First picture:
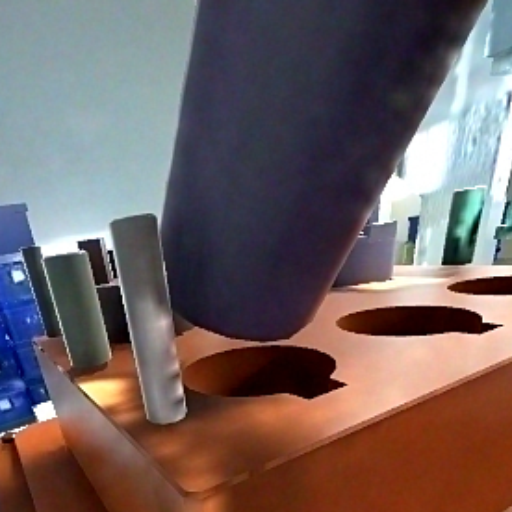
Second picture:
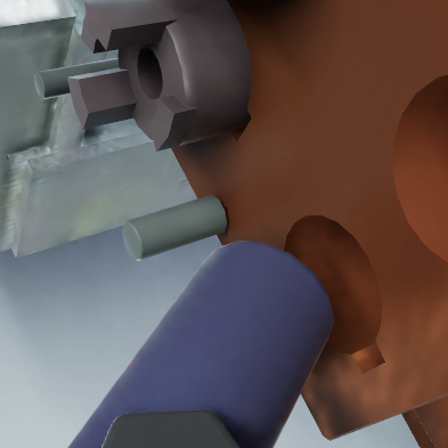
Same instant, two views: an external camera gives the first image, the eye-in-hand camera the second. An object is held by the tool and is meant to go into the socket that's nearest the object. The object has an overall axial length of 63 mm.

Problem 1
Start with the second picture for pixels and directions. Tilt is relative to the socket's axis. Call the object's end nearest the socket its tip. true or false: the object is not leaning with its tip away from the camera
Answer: false
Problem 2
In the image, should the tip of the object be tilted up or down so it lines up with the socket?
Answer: down
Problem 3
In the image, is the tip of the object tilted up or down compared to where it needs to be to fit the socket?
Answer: up
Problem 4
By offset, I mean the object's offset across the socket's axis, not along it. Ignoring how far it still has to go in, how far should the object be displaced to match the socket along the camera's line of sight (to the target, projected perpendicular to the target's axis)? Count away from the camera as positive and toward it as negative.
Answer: -3.0 mm
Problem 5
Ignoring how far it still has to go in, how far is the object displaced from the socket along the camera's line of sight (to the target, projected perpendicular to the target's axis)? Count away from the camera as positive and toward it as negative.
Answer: +3.0 mm
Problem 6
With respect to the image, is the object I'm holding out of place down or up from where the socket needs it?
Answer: up
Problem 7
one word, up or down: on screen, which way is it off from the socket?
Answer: up
